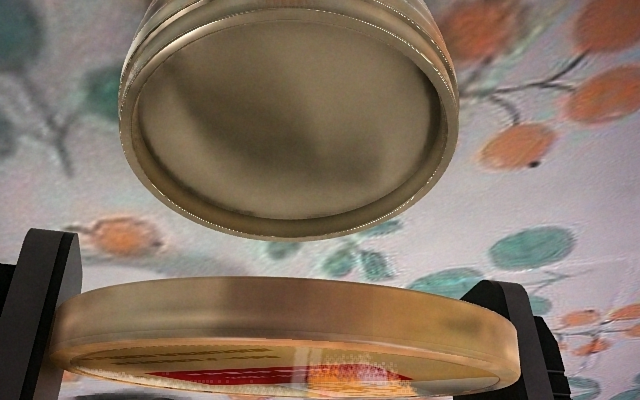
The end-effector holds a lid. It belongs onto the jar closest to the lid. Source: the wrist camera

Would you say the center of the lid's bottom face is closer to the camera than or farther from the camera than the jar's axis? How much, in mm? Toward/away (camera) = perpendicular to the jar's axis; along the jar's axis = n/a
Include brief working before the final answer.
Leading end at (289, 335), jar at (291, 152)
Gap along the axis ≈ 41.9 mm
Pushed straight on, it lands at (289, 154)
Its miss has a component of 1.9 px farther from the camera
Scale that way ≈ 3.09 px/mm
Offset = 1.9 / 3.09 = 0.6 mm
So: 0.6 mm farther
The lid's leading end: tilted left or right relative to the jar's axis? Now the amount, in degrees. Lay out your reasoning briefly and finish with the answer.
Leading end at (289, 335)
10 mm back along its center line: (286, 396)
If it were straight, that would be at (289, 393)
The difference has a component of 3.5 px left
At about 6.1 px/mm, that's 3.5 / 6.1 = 0.6 mm
Its back end leans asin(0.6 / 10) = 3° that way, so its leading end points right
So: 3° right
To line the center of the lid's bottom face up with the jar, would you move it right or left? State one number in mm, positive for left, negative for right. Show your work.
Leading end at (289, 335), jar at (291, 152)
Gap along the axis ≈ 41.9 mm
Pushed straight on, it lands at (289, 154)
Its miss has a component of 2.4 px left
Scale that way ≈ 4.63 px/mm
Offset = 2.4 / 4.63 = 0.5 mm
So: -0.5
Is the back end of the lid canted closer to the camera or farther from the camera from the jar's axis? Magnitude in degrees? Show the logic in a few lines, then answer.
If it were straight, the lid would be seen about 66° from end-on
It's seen about 80° from end-on
Its back end leans 80 - 66 = 14° farther from the camera, so its leading end points closer to the camera
So: 14° farther
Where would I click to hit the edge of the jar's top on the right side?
(455, 152)
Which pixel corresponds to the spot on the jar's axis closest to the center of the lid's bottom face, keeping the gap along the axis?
(292, 334)
